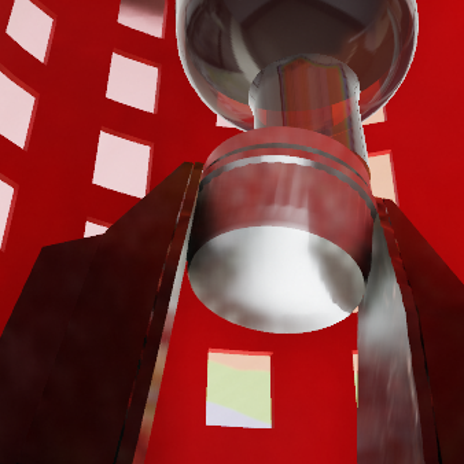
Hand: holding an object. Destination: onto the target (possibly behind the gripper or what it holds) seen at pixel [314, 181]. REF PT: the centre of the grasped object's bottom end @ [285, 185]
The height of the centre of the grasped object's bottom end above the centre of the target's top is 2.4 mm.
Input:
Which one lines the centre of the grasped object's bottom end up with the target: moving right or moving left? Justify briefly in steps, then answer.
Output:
Leading end at [285, 185], target at [314, 181]
Gap along the axis ≈ 2.4 mm
Pushed straight on, it lands at [284, 171]
Its miss has a component of 28.7 px left
Scale that way ≈ 7.88 px/mm
Offset = 28.7 / 7.88 = 3.6 mm
Final answer: Right
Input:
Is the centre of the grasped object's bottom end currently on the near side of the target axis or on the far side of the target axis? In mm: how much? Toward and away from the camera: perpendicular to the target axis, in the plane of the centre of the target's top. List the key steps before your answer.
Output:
Leading end at [285, 185], target at [314, 181]
Gap along the axis ≈ 2.4 mm
Pushed straight on, it lands at [284, 171]
Its miss has a component of 13.6 px to the near side
Scale that way ≈ 5.17 px/mm
Offset = 13.6 / 5.17 = 2.6 mm
Final answer: 2.6 mm to the near side
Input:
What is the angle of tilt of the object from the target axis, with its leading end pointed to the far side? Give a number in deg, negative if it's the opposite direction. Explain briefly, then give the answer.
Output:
Leading end at [285, 185]
10 mm back along its center line: [279, 248]
If it were straight, that would be at [291, 249]
The difference has a component of 2.1 px to the near side
At about 5.15 px/mm, that's 2.1 / 5.15 = 0.4 mm
Its tail end leans asin(0.4 / 10) = 2° that way, so its leading end points to the far side
Final answer: 2
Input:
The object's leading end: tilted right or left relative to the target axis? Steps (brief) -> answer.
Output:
Leading end at [285, 185]
10 mm back along its center line: [279, 248]
If it were straight, that would be at [291, 249]
The difference has a component of 11.8 px left
At about 8.51 px/mm, that's 11.8 / 8.51 = 1.4 mm
Its tail end leans asin(1.4 / 10) = 8° that way, so its leading end points right
Final answer: Right
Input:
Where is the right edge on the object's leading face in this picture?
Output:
[372, 185]
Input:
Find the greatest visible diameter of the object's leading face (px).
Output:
172
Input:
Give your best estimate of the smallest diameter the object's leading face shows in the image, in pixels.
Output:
115
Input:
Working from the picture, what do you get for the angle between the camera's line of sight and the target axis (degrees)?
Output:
49
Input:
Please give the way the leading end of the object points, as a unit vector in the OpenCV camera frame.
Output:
[0.11, -0.71, 0.70]
